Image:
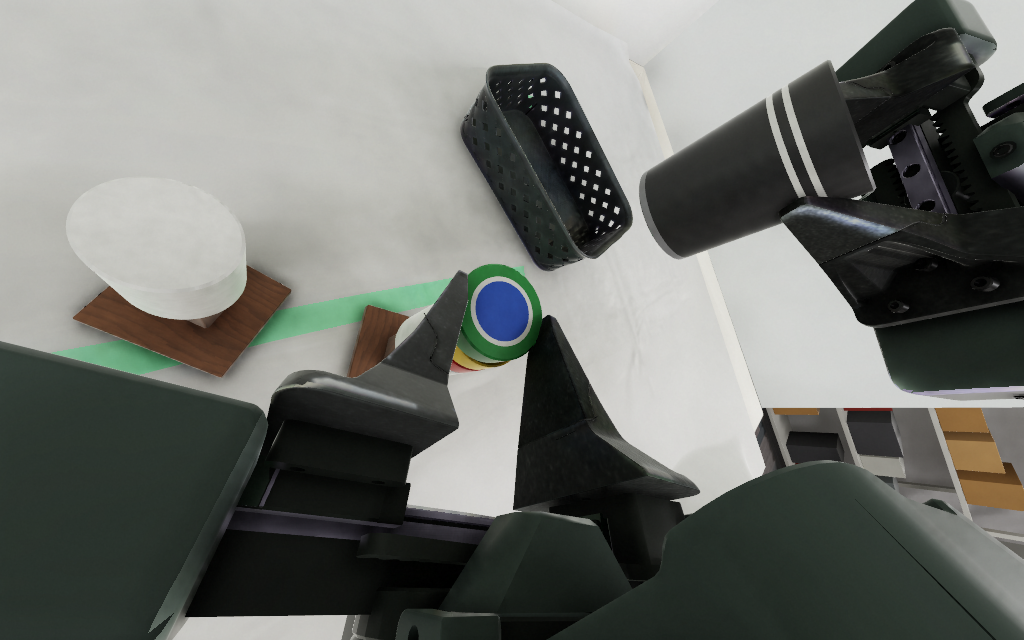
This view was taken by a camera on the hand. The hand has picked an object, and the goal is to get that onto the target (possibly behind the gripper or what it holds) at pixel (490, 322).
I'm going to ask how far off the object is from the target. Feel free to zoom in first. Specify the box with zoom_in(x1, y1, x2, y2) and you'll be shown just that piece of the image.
zoom_in(410, 240, 560, 390)
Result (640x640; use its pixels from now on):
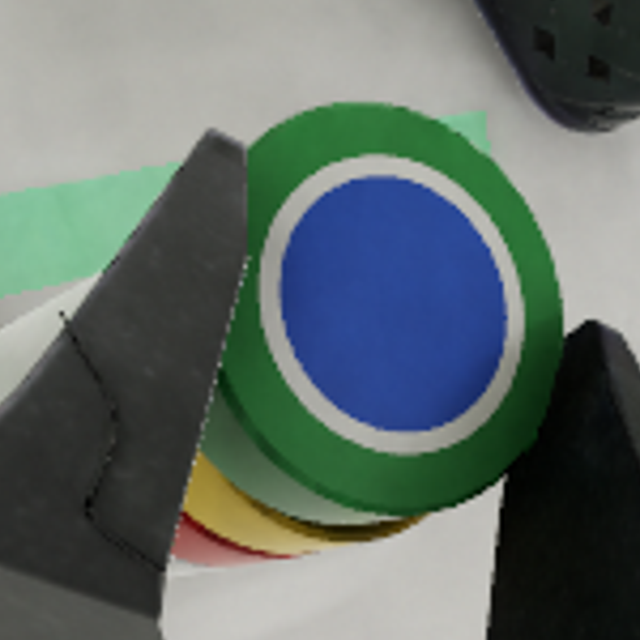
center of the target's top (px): x=344, y=350
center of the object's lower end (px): x=335, y=327
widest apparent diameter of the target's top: 385 px
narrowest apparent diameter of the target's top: 306 px
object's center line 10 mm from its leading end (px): x=383, y=308
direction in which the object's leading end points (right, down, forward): [-0.52, 0.18, 0.84]
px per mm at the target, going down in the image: 9.5
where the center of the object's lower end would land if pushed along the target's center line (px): x=320, y=333
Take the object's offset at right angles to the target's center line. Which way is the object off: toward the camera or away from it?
Toward the camera, 2.1 mm.
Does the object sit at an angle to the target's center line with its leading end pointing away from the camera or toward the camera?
away
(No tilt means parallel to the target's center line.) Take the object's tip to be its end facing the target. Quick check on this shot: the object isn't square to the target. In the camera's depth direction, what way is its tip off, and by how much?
Away from the camera, 7°
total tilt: 7°
